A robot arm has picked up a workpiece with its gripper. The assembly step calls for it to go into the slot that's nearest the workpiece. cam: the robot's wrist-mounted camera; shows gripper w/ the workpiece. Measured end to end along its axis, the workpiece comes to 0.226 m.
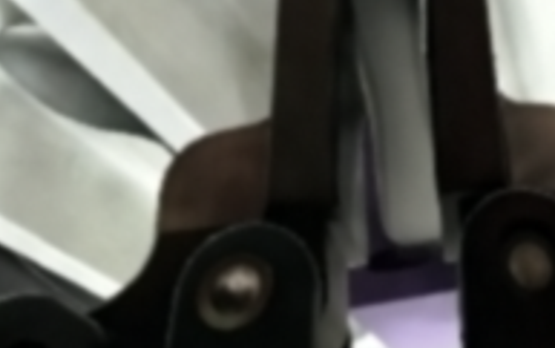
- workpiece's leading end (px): [427, 242]
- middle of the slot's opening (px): [402, 257]
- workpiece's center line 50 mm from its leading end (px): [414, 162]
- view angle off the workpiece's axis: 18 deg
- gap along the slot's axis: 1 mm
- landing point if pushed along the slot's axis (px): [428, 244]

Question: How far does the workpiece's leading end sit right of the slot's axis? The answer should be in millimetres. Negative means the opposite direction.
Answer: +7

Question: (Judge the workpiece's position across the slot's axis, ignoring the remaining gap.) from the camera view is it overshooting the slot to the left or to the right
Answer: to the right

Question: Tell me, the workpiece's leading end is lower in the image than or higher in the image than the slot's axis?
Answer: higher

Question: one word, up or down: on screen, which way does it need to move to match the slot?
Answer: down

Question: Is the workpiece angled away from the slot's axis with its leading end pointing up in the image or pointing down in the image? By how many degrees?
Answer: up, 3 deg

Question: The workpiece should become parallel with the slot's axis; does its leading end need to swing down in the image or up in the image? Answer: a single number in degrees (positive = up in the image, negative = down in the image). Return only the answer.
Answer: -3

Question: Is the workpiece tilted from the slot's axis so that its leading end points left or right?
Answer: left

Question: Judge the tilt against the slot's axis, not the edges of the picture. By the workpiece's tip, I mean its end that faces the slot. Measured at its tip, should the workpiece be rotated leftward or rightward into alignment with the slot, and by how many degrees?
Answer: Rightward, 11°
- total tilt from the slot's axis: 12 deg
